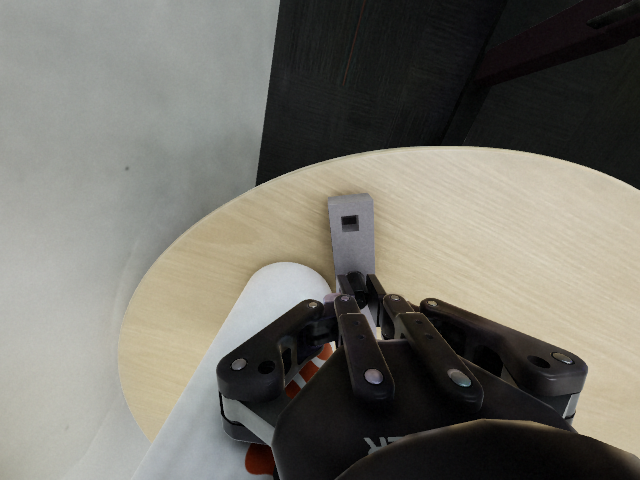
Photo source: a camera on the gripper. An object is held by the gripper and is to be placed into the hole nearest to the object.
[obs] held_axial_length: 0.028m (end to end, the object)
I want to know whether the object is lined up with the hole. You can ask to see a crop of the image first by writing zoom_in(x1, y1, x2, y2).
zoom_in(310, 230, 410, 330)
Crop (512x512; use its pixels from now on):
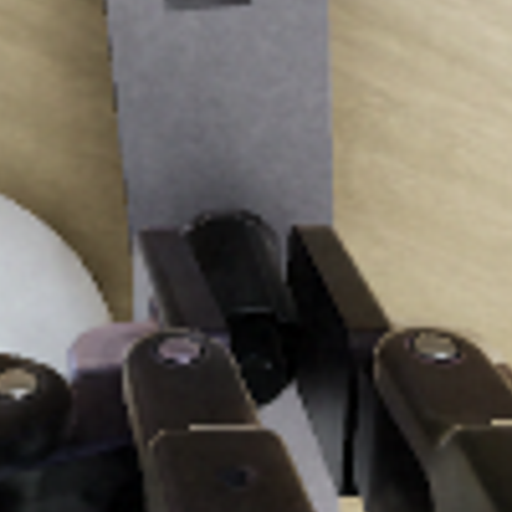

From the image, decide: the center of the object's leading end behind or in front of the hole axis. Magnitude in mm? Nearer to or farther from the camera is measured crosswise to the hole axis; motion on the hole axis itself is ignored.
In front, 4.0 mm

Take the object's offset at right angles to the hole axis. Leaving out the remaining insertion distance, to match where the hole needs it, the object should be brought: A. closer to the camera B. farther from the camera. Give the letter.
B

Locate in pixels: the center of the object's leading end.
(222, 253)

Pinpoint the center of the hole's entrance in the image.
(225, 256)

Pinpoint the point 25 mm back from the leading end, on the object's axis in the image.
(248, 370)

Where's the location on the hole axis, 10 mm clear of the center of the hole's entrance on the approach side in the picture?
(232, 292)

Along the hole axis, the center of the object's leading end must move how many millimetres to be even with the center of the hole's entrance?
5.2 mm

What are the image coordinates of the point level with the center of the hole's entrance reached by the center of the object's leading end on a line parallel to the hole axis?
(218, 236)
